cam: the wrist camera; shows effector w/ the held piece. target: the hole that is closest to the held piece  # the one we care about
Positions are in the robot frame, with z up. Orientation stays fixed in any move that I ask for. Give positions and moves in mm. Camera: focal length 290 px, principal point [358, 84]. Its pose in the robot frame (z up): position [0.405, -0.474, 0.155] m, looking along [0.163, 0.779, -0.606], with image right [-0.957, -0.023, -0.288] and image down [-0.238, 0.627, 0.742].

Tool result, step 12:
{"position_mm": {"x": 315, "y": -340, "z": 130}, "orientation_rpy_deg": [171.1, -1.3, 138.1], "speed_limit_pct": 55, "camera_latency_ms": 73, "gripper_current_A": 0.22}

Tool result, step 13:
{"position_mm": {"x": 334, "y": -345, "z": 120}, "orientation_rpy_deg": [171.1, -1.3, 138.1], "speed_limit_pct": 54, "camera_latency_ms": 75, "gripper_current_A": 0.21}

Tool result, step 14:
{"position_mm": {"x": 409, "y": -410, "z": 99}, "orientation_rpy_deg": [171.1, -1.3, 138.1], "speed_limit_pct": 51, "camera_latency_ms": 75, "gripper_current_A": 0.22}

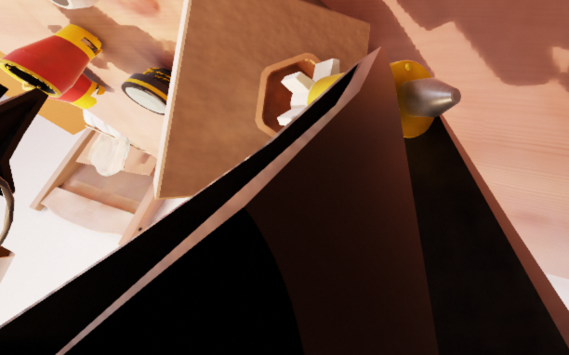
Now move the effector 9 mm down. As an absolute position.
{"x": 409, "y": -410, "z": 90}
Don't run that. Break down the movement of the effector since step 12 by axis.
{"x": 94, "y": -70, "z": -31}
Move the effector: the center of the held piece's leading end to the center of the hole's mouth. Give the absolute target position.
{"x": 416, "y": -403, "z": 95}
